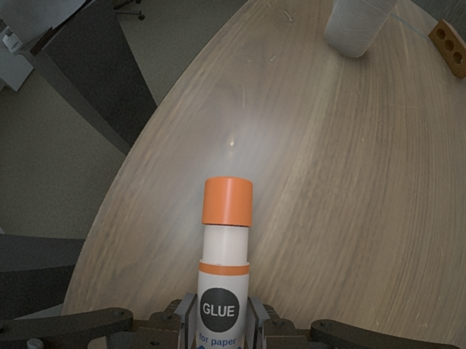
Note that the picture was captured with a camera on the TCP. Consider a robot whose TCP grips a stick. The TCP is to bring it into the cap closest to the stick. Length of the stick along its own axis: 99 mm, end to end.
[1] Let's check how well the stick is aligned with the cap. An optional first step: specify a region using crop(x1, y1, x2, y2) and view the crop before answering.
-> crop(130, 169, 310, 349)
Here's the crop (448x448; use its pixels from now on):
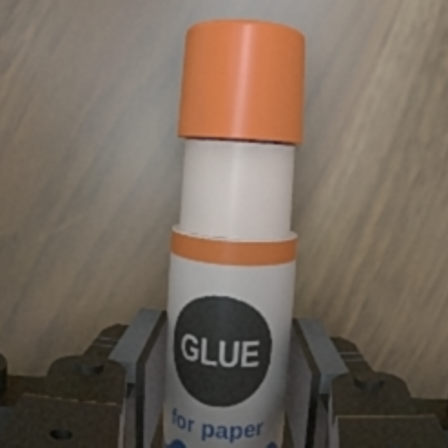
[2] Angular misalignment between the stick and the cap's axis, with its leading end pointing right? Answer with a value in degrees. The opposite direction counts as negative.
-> 0
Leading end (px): [240, 143]
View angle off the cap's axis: 88 degrees
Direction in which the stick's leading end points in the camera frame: [0.06, -0.96, 0.27]
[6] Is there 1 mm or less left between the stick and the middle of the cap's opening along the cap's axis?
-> Yes
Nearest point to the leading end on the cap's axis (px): [239, 143]
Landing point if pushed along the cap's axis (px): [240, 141]
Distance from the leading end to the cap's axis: 1.7 mm
